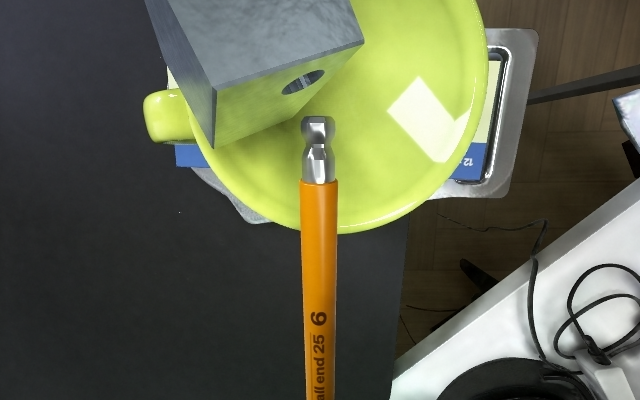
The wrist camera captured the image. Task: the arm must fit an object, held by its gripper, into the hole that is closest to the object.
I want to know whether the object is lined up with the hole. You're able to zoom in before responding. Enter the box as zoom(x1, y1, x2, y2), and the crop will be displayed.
zoom(200, 30, 470, 300)
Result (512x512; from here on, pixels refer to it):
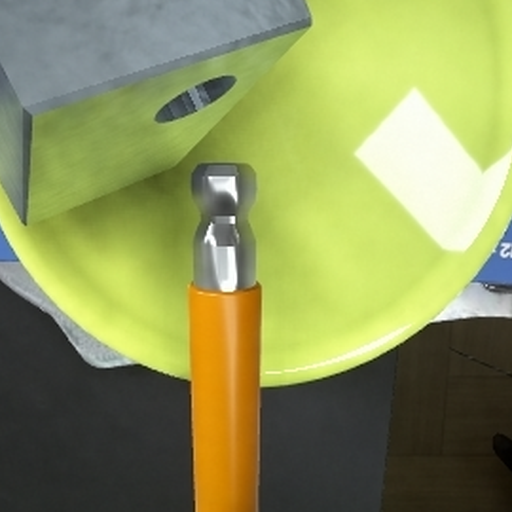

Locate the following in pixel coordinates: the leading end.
(223, 162)

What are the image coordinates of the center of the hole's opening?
(195, 100)

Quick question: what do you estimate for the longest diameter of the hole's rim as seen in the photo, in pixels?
91 px

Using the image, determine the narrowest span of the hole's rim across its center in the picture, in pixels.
23 px

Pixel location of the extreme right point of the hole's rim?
(236, 78)

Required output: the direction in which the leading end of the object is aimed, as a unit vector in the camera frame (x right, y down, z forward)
[0.00, -0.94, -0.33]

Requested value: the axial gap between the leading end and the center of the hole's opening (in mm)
5.9 mm

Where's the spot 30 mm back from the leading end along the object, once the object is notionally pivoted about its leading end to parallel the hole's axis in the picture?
(345, 433)

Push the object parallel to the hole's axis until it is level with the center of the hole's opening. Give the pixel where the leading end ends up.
(196, 101)

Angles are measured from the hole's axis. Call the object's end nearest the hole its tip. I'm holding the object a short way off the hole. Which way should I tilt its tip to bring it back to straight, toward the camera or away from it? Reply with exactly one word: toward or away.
away

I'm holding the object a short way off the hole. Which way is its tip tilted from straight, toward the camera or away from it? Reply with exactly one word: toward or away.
toward

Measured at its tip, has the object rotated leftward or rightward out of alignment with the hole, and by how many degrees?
Rightward, 25°

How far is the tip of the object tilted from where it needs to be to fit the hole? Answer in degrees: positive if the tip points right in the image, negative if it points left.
+25°
